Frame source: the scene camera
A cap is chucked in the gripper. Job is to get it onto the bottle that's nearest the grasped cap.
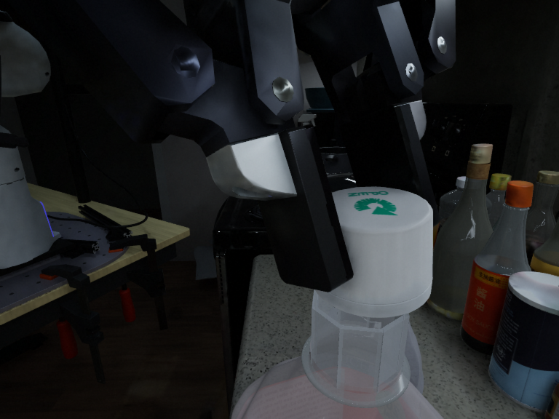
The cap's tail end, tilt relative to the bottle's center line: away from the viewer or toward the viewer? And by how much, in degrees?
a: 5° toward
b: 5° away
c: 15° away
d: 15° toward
a

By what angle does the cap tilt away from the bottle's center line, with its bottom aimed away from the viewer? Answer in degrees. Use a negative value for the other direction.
5
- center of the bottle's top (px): x=358, y=300
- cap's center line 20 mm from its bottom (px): x=369, y=216
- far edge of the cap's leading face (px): x=370, y=250
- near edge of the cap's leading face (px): x=366, y=318
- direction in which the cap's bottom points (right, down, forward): [0.10, 0.92, 0.39]
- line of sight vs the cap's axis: 55°
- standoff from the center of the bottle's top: 5.6 mm
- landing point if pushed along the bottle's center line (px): x=367, y=295
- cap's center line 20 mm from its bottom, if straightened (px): x=374, y=214
